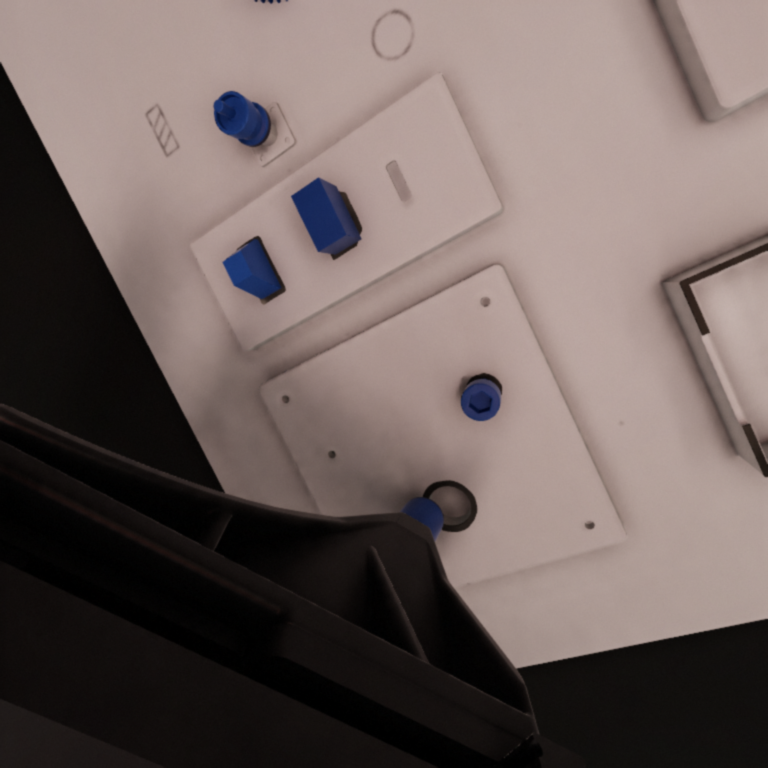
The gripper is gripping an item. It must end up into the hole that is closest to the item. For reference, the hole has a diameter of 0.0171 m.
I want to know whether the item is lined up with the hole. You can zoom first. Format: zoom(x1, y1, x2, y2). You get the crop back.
zoom(350, 430, 510, 590)
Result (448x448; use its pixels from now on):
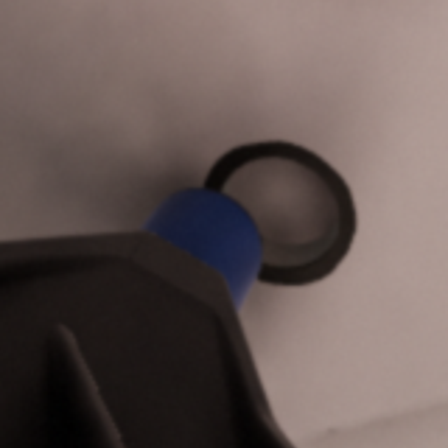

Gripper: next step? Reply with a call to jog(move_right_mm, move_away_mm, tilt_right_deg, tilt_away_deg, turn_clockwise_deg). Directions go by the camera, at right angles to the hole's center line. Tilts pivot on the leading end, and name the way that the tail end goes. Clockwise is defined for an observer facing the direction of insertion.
jog(7.9, -2.7, 4, 3, 0)
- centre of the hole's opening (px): [278, 214]
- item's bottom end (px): [204, 243]
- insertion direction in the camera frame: [0.28, -0.20, 0.94]
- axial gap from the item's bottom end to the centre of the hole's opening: 11 mm
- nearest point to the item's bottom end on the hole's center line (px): [266, 251]
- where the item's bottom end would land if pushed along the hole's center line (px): [220, 207]
